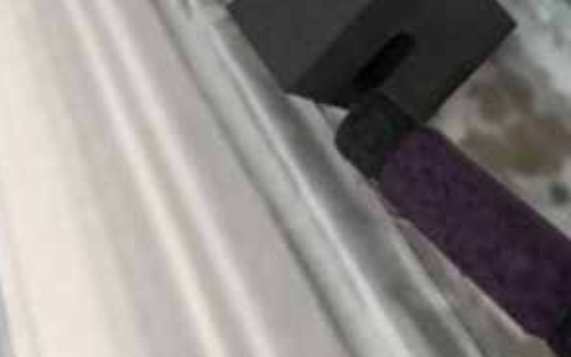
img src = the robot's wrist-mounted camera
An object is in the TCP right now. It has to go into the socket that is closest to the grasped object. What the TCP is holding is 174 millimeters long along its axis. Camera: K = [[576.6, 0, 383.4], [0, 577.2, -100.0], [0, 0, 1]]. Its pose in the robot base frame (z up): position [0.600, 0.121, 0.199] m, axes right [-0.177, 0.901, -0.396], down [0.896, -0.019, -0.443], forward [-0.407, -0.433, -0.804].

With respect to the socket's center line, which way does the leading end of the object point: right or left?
left
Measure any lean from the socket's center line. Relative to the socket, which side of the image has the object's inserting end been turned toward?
Left
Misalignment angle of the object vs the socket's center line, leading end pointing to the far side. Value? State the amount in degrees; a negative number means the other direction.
-7.5
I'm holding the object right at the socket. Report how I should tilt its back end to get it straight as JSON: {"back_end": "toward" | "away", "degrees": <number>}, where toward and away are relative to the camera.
{"back_end": "toward", "degrees": 7.5}
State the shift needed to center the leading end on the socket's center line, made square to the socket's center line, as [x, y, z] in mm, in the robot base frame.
[-10.5, 8.1, -4.9]
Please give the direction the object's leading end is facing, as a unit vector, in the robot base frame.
[-0.48, -0.86, 0.16]
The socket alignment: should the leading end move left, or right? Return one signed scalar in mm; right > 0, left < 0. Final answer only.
+14.0
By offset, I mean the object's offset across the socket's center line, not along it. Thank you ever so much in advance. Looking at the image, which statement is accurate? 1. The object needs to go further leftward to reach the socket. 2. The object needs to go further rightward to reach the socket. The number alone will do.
2
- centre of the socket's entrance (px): (384, 63)
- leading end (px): (351, 111)
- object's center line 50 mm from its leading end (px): (523, 263)
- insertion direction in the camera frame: [-0.60, -0.53, 0.59]
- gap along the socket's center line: 4.7 mm
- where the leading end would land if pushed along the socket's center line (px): (341, 97)
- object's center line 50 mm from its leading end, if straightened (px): (494, 299)
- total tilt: 12.7°
